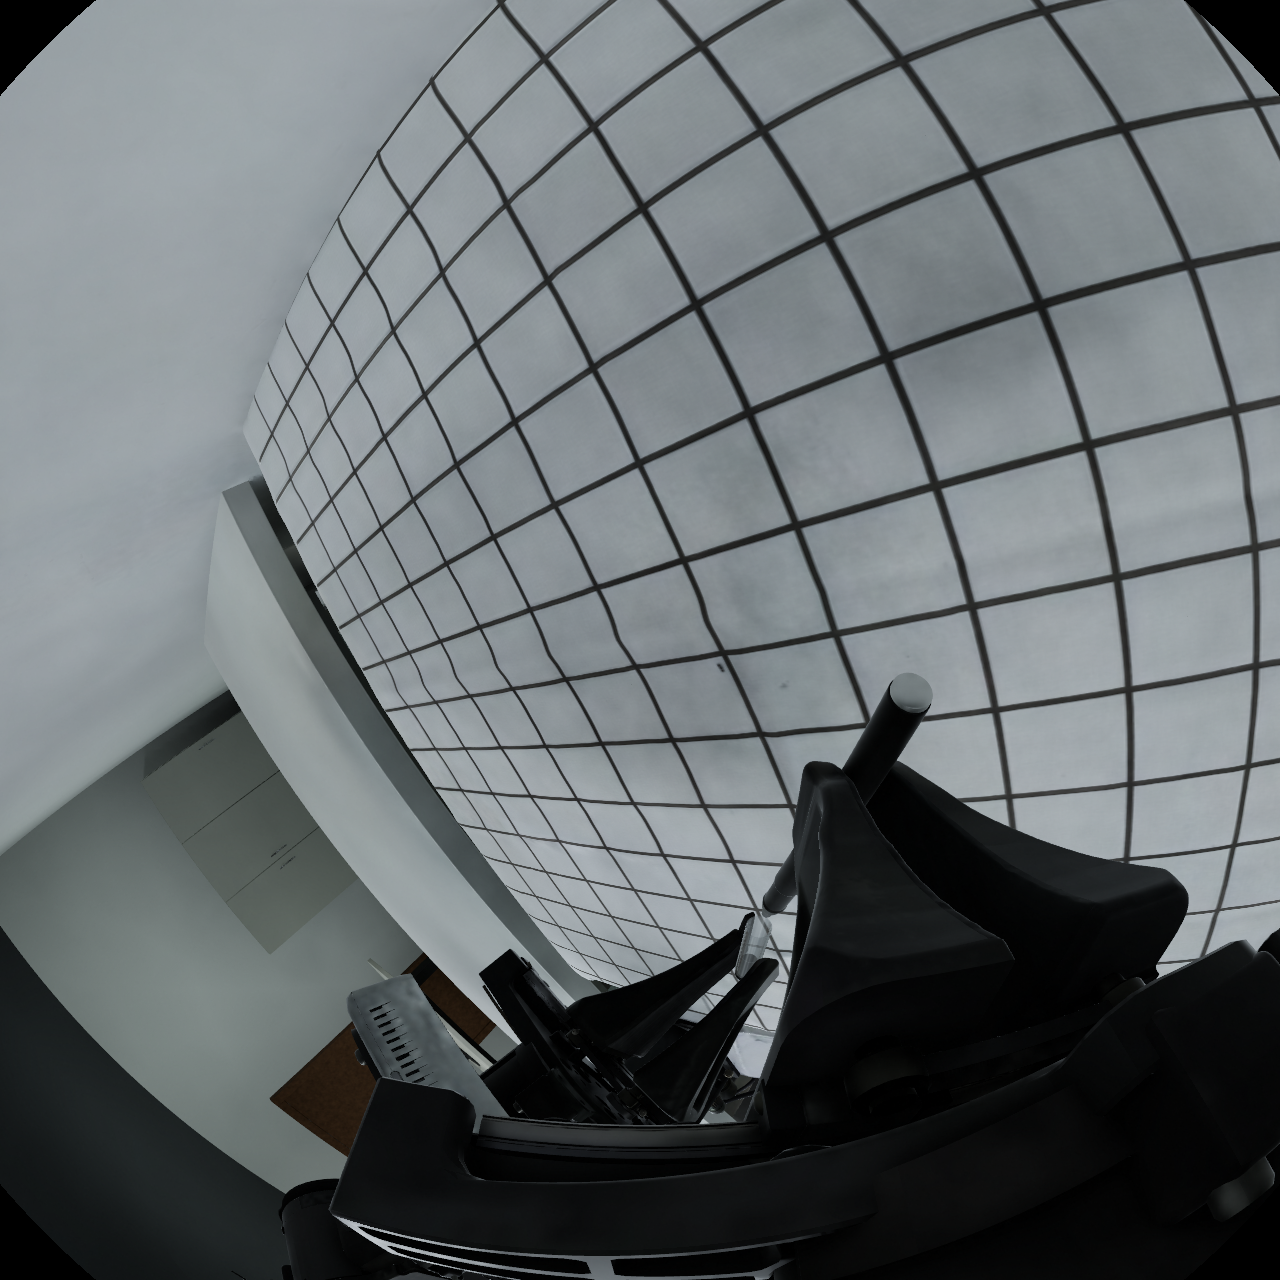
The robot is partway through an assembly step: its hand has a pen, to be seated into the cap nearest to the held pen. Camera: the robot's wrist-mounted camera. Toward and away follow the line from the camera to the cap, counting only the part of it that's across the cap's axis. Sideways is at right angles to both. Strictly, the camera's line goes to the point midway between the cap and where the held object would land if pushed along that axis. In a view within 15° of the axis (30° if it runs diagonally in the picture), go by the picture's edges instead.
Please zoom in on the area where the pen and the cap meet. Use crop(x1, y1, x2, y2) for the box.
crop(710, 850, 810, 950)
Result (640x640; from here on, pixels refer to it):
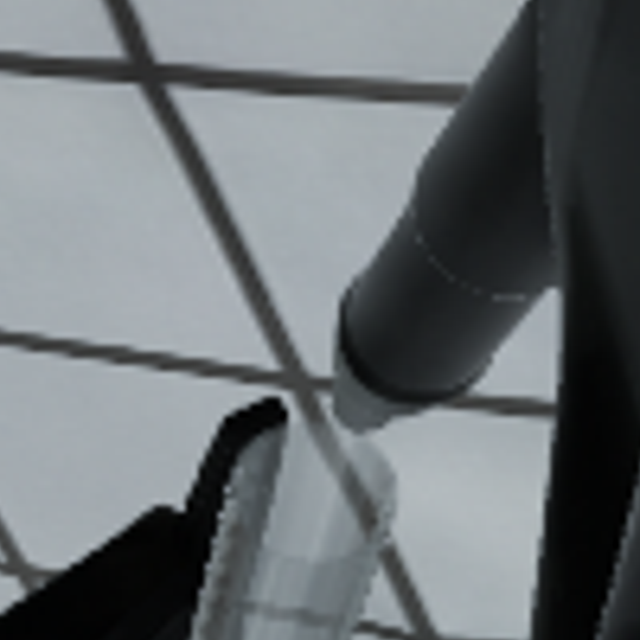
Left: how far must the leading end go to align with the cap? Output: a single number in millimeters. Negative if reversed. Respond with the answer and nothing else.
1.1
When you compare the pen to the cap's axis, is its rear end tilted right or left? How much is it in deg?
6° right
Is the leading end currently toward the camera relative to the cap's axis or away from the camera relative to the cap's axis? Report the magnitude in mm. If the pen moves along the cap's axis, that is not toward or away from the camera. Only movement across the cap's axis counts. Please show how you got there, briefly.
Leading end at (360, 404), cap at (314, 491)
Gap along the axis ≈ 6.8 mm
Pushed straight in, it lands at (343, 461)
Its miss has a component of 36.4 px away from the camera
Scale that way ≈ 14.9 px/mm
Offset = 36.4 / 14.9 = 2.4 mm
Answer: 2.4 mm away
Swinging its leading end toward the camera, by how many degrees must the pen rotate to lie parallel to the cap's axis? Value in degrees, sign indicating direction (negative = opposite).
14
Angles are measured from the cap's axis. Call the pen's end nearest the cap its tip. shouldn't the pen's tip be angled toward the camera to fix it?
yes
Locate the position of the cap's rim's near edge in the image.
(294, 557)
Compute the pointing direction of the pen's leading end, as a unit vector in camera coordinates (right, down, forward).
[0.00, 0.66, 0.75]
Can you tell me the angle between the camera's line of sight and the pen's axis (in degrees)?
18
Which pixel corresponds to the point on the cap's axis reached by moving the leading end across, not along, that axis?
(330, 435)
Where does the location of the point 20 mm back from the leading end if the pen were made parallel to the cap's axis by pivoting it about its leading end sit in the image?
(414, 217)
